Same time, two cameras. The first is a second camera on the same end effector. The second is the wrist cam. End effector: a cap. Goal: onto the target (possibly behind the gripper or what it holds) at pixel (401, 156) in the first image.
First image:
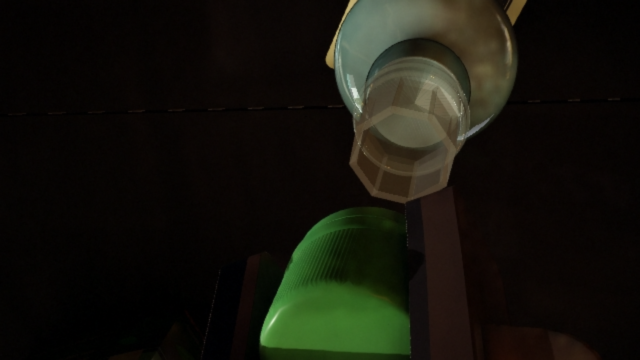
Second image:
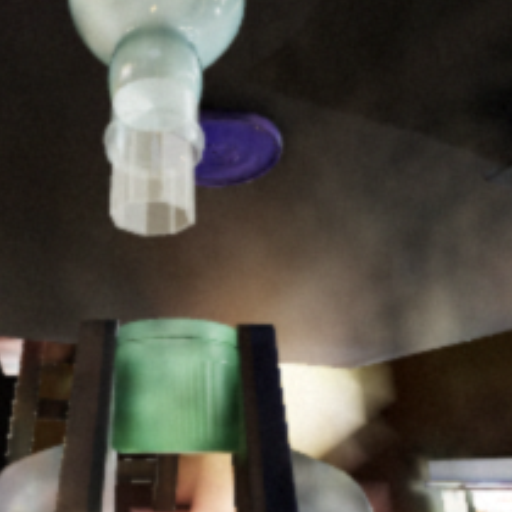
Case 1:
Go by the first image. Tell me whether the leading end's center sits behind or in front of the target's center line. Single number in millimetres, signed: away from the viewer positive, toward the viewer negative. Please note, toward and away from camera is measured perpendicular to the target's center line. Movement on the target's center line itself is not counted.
9

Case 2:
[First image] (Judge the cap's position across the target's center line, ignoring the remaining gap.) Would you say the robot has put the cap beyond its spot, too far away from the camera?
Yes

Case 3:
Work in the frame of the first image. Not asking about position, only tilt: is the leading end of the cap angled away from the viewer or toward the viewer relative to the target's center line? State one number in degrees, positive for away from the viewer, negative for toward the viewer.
1

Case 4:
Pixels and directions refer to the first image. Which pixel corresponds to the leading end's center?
(371, 276)

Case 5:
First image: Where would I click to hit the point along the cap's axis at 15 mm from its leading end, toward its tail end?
(358, 332)

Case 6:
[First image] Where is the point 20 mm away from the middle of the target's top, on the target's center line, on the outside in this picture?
(390, 203)

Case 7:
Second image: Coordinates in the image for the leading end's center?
(175, 333)

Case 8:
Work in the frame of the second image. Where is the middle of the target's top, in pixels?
(152, 218)

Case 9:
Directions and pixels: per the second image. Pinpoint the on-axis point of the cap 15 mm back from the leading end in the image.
(175, 410)

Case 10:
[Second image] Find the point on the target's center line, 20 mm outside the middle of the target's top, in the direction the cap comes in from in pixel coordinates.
(151, 298)

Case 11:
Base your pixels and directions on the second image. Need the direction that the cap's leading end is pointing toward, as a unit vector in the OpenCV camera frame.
[0.01, -0.92, 0.39]

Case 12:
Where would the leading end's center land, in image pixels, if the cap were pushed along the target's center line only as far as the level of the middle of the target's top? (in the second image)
(175, 205)

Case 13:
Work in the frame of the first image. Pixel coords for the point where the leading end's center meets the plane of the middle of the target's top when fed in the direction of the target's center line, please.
(391, 196)

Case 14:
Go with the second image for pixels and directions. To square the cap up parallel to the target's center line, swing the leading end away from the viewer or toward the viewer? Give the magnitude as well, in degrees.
1° away
